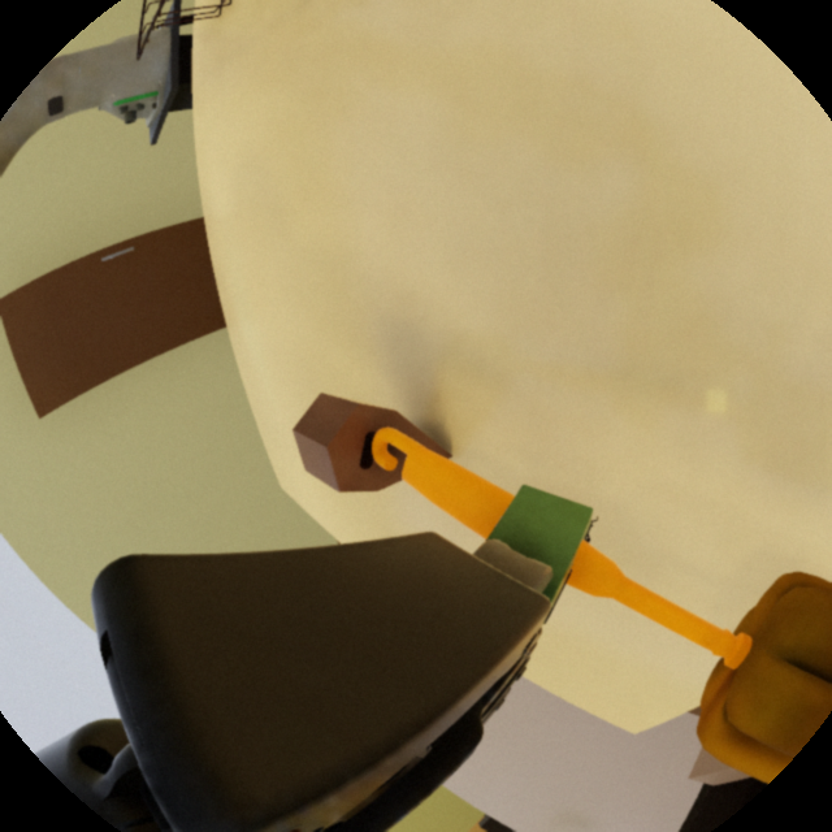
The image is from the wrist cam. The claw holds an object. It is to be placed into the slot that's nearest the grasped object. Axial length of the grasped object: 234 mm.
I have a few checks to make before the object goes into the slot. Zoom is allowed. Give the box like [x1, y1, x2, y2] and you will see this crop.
[320, 340, 490, 510]
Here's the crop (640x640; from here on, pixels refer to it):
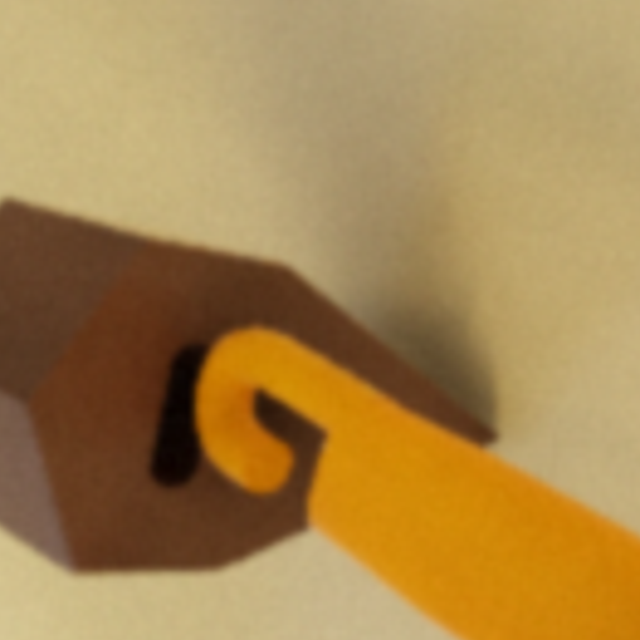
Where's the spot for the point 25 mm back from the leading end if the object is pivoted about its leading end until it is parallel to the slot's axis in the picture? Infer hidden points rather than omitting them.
[366, 431]
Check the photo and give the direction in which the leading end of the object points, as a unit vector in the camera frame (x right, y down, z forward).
[-0.64, -0.32, 0.70]
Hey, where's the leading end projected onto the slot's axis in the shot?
[200, 422]
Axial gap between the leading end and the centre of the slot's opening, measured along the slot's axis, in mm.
3 mm
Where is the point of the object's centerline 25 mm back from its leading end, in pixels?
[348, 463]
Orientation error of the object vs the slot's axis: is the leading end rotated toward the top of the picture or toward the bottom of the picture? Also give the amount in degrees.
8° up
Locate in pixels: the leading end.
[211, 373]
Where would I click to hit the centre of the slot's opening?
[185, 416]
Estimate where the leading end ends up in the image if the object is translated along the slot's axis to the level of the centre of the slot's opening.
[195, 367]
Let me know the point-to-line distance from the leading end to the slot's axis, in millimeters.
6
